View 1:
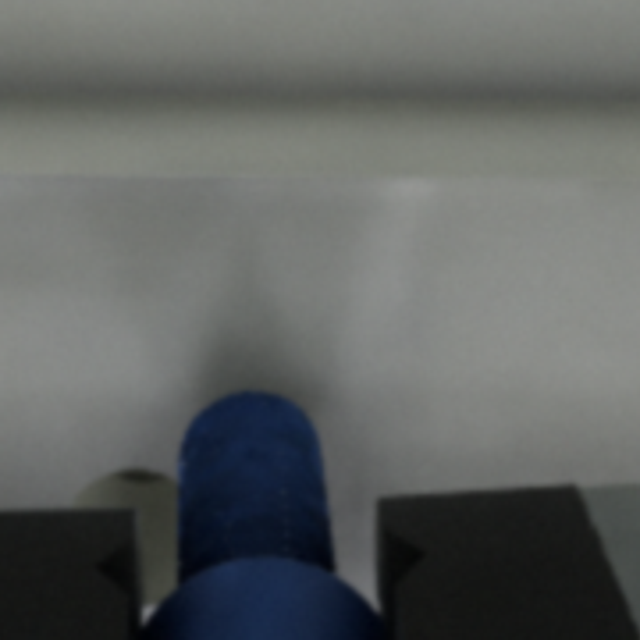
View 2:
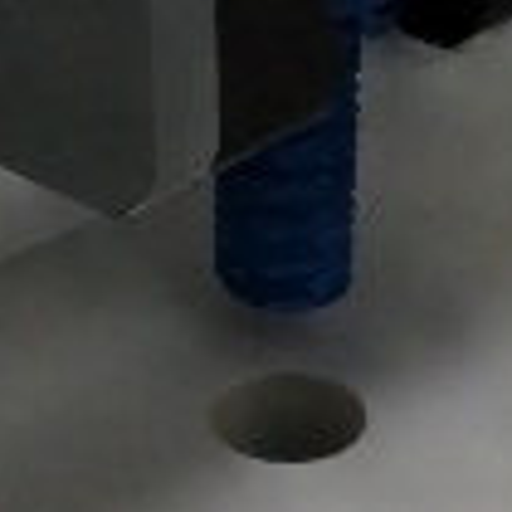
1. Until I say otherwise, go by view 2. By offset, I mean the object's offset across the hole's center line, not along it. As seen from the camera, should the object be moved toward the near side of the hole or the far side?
near
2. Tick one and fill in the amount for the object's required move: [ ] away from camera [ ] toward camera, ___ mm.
Toward camera, 10.1 mm
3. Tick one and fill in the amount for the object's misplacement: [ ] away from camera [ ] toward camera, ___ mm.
Away from camera, 10.1 mm
